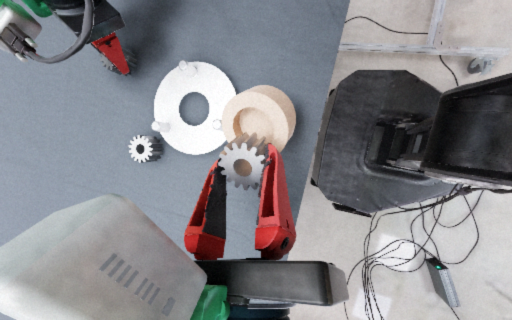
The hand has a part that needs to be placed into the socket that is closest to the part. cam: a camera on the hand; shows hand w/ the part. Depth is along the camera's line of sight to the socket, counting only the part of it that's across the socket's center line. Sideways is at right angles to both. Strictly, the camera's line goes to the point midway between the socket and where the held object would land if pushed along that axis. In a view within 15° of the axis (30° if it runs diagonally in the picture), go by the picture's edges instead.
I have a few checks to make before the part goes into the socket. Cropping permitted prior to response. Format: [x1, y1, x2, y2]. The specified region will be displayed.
[190, 70, 300, 180]
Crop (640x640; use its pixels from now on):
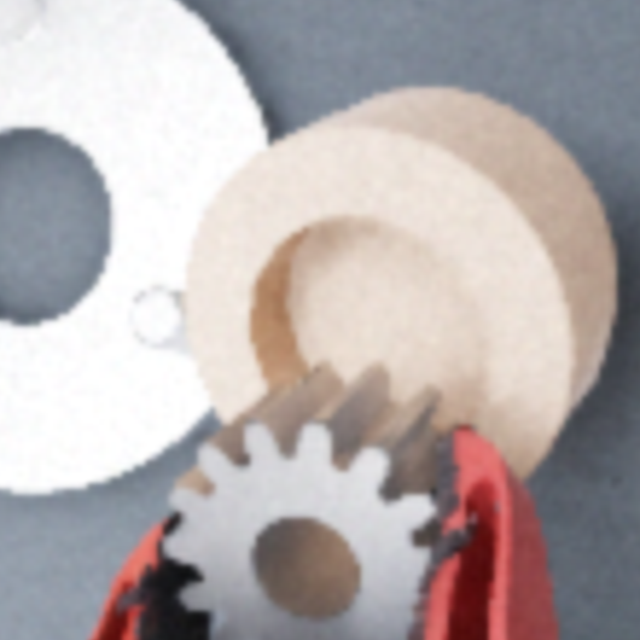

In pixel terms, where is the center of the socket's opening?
[365, 346]

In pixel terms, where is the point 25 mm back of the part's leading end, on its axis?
[307, 567]

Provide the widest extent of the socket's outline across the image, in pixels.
262 px

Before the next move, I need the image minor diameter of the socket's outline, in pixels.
222 px

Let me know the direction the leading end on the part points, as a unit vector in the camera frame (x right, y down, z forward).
[0.30, -0.42, 0.86]

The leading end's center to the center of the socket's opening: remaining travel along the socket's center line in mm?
24.5 mm

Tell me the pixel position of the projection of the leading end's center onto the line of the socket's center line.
[302, 405]

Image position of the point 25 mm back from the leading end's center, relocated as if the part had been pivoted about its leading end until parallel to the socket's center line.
[295, 579]

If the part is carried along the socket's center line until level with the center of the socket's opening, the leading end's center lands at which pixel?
[420, 426]

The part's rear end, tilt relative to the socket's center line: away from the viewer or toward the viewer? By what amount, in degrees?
Toward, 7°

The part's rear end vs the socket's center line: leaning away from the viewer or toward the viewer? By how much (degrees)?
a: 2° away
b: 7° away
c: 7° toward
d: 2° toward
c

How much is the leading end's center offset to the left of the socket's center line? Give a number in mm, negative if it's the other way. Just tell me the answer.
-16.1

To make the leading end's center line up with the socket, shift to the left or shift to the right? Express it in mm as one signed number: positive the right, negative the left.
-16.1

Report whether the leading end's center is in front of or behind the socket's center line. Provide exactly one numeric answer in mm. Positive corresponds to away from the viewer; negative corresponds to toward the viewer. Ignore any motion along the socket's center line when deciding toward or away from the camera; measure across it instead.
3.9

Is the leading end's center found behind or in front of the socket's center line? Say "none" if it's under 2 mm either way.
Behind

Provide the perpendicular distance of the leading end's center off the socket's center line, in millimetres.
16.5 mm

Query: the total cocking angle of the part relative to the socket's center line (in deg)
7°
